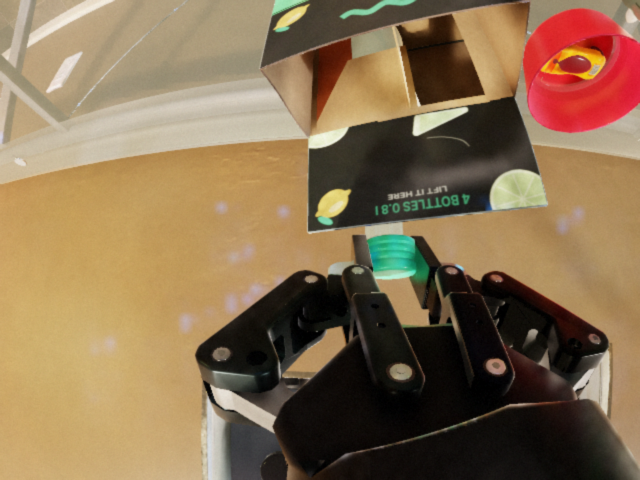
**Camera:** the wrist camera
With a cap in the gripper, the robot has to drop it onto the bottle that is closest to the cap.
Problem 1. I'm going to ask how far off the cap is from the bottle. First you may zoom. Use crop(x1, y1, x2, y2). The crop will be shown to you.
crop(330, 200, 430, 300)
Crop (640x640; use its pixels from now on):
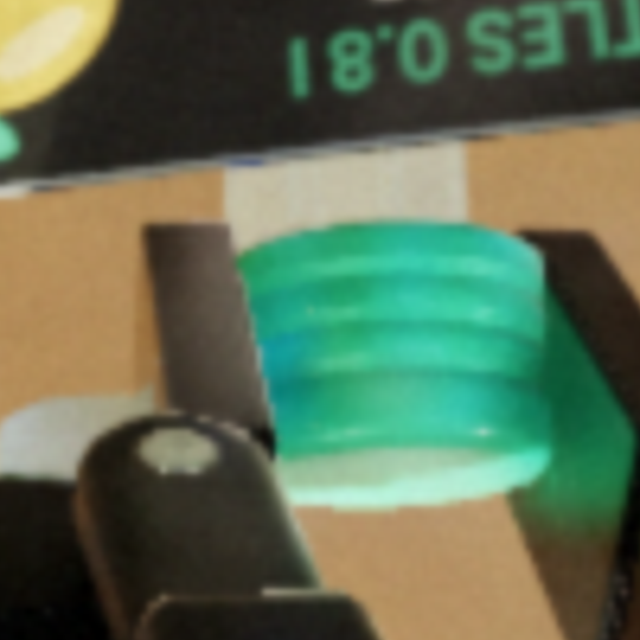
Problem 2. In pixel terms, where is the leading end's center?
x=381, y=267
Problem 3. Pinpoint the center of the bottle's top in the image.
x=350, y=251
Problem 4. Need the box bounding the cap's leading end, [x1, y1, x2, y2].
[218, 214, 545, 314]
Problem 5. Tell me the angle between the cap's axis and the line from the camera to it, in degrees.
73°
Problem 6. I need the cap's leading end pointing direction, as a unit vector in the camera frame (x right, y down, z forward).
[0.02, -0.95, 0.31]
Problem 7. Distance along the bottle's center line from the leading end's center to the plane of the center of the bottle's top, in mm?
2.4 mm
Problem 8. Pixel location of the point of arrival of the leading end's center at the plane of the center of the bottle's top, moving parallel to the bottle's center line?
x=380, y=238
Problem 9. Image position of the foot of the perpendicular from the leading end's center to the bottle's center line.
x=351, y=280
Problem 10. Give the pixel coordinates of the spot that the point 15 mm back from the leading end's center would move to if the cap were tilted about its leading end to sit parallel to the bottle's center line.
x=388, y=455
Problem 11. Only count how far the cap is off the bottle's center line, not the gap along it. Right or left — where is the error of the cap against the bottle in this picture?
Right
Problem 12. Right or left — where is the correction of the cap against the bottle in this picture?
Left
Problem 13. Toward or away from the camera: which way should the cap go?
Away from the camera
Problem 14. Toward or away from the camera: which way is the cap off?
Toward the camera
